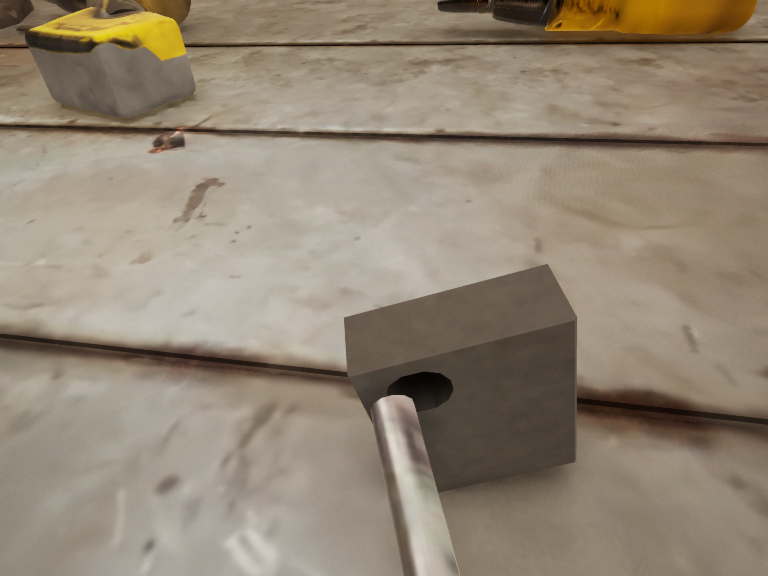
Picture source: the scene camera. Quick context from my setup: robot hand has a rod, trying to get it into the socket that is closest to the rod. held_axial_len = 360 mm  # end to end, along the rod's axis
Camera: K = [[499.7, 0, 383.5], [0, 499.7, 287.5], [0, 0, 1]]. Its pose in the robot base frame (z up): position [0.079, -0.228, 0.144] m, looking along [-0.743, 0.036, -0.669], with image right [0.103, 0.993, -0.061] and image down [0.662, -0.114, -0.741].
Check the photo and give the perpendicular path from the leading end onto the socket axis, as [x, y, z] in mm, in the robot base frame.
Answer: [0.0, 6.5, -3.8]

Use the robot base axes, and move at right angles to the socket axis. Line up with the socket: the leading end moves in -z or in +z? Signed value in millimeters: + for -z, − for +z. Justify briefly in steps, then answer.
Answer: Move right ≈ 6.2 mm, along [0.00, 1.00, 0.07]
Move away from the camera ≈ 4.2 mm, along [0.00, 0.07, -1.00]
z: 6.2 × 0.07 + 4.2 × -1.0 = -3.8 mm
Answer: 3.8

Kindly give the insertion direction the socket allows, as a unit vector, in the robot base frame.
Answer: [-1.00, 0.00, 0.00]

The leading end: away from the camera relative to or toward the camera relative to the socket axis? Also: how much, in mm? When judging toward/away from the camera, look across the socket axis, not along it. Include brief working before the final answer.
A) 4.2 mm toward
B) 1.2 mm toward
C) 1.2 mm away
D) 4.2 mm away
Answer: Leading end at (392, 406), socket at (419, 393)
Gap along the axis ≈ 5.3 mm
Pushed straight in, it lands at (389, 386)
Its miss has a component of 11.4 px toward the camera
Scale that way ≈ 2.73 px/mm
Offset = 11.4 / 2.73 = 4.2 mm
Answer: A

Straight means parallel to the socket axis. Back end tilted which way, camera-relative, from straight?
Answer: Away from the camera.

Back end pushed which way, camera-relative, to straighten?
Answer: Toward the camera.
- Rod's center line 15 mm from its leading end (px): (402, 475)
